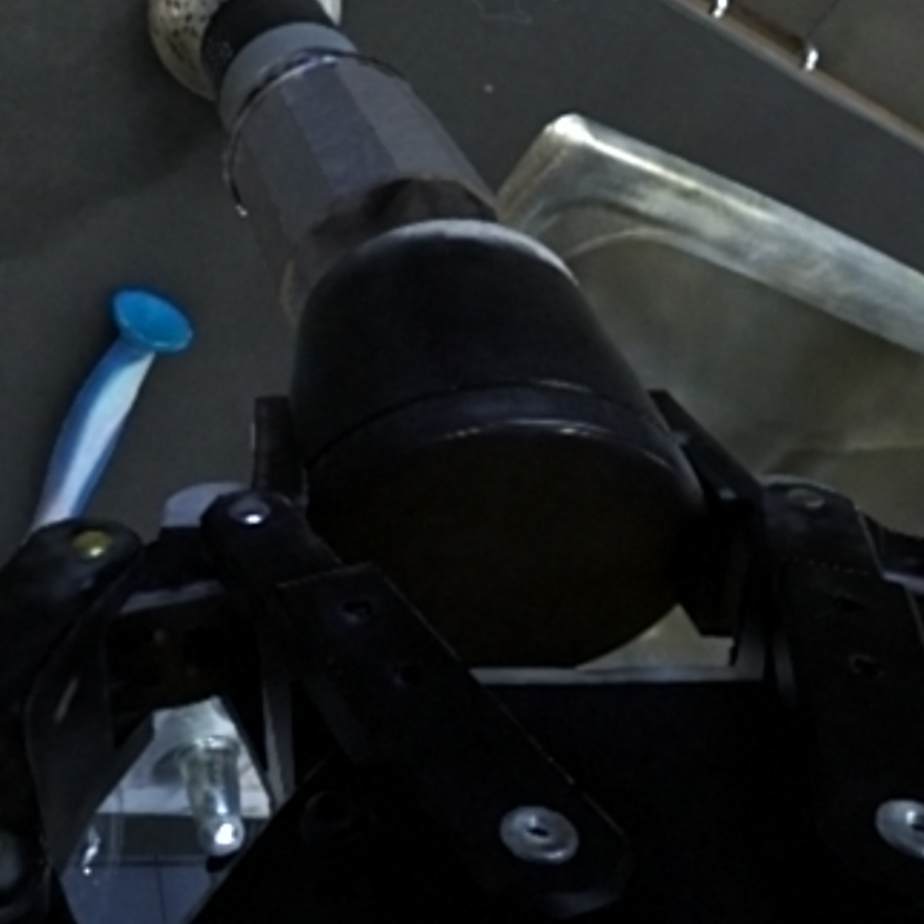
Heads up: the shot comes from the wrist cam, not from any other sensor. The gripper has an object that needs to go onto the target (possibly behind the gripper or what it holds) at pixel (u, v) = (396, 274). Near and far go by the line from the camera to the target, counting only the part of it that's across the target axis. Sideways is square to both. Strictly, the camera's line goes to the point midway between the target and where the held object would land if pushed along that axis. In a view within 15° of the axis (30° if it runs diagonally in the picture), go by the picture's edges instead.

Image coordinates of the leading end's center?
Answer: (436, 334)

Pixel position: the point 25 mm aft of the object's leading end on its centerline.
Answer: (458, 437)

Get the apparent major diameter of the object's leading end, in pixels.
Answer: 288

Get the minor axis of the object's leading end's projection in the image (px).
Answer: 213

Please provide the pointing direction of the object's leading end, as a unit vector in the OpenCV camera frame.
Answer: [0.00, -0.63, 0.78]

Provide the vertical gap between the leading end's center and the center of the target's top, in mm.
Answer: 29

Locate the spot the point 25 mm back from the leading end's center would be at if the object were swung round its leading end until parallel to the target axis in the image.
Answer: (493, 434)

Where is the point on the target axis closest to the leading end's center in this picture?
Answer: (448, 366)

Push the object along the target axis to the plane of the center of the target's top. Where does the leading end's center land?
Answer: (385, 242)

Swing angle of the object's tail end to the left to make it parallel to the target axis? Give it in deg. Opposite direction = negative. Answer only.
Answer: -11

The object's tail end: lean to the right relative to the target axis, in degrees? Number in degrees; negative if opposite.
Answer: -11

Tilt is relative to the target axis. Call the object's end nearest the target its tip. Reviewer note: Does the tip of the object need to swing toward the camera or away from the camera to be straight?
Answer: The tip needs to swing 6° toward the camera.

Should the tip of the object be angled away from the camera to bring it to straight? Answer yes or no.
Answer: no

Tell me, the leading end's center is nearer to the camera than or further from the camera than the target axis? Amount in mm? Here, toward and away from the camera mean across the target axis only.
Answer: 9 mm nearer

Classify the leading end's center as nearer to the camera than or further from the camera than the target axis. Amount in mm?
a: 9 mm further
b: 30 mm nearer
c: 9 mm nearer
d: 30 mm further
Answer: c
